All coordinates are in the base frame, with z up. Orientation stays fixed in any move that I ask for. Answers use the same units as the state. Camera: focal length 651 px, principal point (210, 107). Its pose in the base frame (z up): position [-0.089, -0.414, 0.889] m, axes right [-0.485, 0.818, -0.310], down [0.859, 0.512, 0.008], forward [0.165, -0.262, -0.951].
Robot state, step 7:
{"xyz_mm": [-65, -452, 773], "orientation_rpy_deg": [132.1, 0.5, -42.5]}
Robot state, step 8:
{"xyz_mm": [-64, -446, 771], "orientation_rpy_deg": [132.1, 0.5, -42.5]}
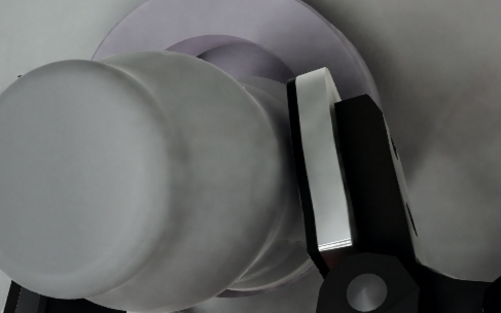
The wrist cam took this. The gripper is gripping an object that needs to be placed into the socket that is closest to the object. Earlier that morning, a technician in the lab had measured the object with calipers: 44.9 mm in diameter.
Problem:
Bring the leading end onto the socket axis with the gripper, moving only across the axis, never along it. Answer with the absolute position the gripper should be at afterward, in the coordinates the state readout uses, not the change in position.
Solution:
[-68, -457, 771]

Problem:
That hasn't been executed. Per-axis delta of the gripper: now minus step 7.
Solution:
[1, 6, -2]
